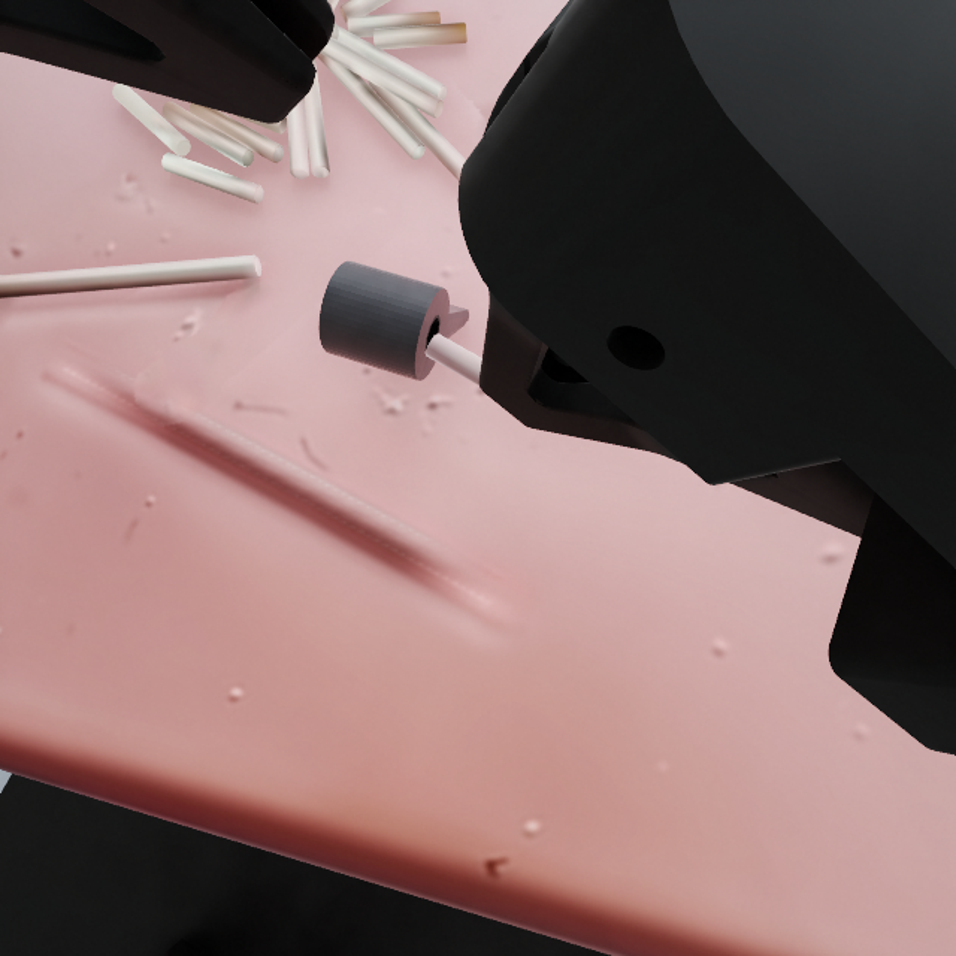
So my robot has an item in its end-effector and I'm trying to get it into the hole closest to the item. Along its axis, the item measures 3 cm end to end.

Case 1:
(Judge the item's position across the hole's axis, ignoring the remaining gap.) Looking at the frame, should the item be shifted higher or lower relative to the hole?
Higher
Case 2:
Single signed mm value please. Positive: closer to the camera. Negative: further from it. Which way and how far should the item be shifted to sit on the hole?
-7
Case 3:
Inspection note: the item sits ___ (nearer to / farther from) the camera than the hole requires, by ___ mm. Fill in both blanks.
Nearer to, 7 mm
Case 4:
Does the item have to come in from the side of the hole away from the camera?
No
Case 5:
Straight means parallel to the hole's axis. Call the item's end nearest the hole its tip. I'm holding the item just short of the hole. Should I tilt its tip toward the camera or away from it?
Away from the camera.
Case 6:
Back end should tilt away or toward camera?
toward
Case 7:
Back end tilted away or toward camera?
away
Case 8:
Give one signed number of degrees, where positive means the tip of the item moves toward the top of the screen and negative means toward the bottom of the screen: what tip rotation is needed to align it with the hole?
-13
